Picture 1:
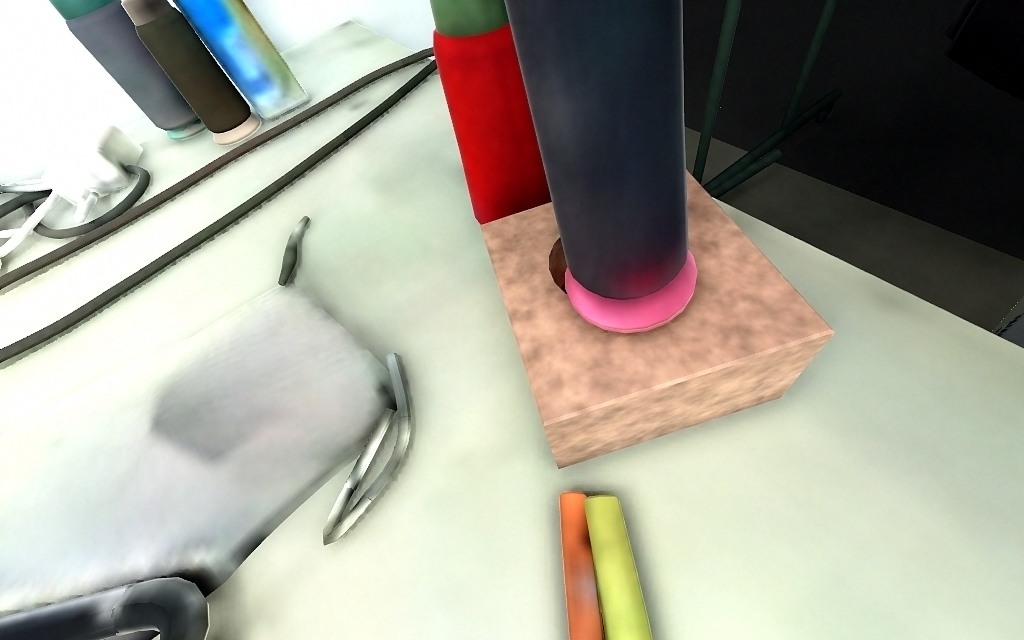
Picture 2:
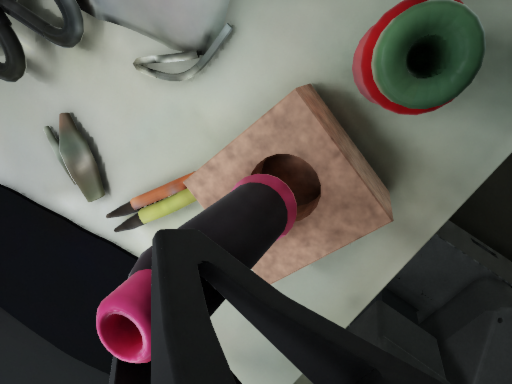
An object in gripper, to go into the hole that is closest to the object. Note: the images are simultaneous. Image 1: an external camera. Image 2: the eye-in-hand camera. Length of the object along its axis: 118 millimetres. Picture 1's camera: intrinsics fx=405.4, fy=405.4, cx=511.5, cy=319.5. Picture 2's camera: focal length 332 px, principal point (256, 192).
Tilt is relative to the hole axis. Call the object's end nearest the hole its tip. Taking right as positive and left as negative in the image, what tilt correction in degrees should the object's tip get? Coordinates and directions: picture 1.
-6°
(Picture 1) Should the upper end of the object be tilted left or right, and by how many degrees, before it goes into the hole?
Right, 6 degrees
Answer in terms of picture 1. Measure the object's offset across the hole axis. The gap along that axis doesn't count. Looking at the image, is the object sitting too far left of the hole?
No
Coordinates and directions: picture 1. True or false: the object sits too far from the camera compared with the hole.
False
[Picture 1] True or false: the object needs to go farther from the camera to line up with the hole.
True
